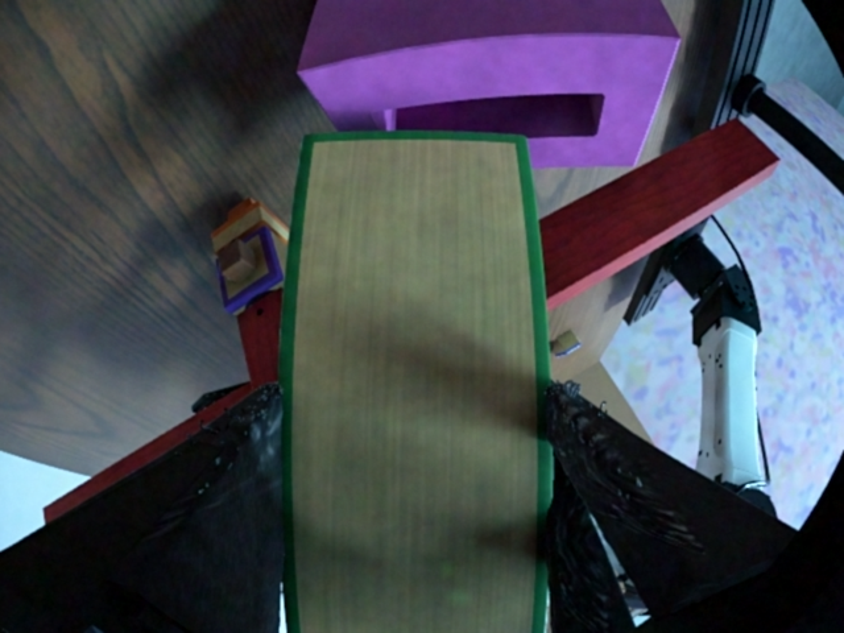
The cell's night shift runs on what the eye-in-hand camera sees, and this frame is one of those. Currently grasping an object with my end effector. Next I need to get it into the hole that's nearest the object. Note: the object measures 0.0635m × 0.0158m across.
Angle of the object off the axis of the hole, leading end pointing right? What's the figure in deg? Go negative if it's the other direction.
-1
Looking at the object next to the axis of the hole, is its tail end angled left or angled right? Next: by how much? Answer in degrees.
1° right
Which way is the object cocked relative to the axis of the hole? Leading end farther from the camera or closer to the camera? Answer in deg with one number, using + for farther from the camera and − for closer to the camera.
1
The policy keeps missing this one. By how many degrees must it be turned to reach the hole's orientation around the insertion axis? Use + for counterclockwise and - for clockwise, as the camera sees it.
14°
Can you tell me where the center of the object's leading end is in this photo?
(414, 144)
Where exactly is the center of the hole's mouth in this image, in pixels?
(489, 120)
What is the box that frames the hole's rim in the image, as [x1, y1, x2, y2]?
[369, 93, 605, 151]
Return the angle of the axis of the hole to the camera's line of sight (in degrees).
51
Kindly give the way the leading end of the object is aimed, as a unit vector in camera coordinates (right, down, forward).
[-0.01, -0.97, 0.22]
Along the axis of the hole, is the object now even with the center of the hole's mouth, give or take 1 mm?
no
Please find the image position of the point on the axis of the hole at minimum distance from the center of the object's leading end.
(491, 147)
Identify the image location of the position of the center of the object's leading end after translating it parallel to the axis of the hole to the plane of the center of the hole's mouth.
(415, 118)
